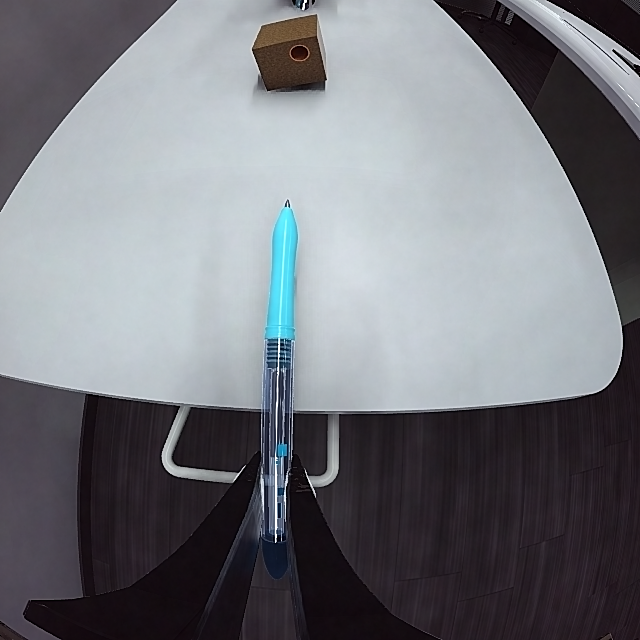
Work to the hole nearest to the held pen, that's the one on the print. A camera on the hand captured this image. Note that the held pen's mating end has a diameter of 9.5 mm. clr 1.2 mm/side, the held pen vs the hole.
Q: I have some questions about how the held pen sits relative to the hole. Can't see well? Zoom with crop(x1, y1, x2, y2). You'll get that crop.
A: crop(80, 0, 450, 370)
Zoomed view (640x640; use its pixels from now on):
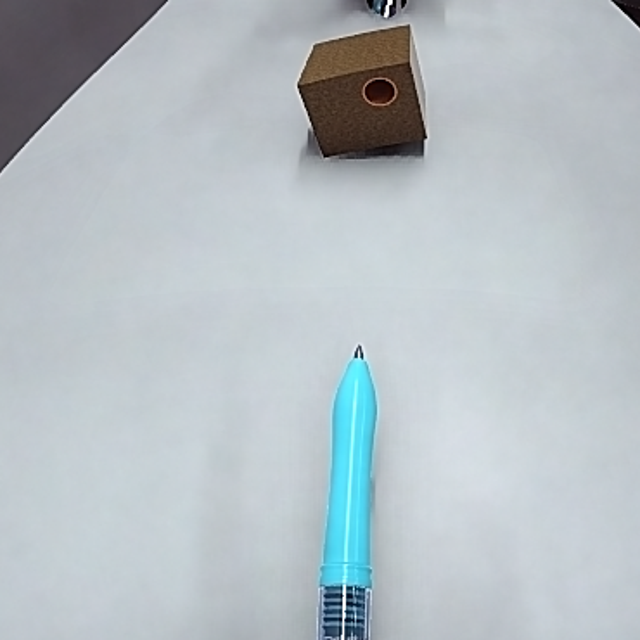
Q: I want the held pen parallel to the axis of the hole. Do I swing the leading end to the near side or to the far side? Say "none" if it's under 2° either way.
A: far side
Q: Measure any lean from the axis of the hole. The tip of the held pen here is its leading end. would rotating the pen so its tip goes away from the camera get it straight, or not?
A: yes
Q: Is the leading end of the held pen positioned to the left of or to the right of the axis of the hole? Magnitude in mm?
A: 1 mm right
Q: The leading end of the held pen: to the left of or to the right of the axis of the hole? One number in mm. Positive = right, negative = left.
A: 1
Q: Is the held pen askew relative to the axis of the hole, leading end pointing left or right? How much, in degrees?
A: 1° right
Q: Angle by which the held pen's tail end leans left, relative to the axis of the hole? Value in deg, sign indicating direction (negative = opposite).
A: 1
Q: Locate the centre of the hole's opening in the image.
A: (379, 91)
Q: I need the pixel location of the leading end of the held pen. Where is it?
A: (359, 344)
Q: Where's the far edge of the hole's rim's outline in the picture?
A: (378, 104)
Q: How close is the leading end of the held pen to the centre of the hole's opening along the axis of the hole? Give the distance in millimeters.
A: 143 mm
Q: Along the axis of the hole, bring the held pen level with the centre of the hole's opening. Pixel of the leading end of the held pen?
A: (381, 92)
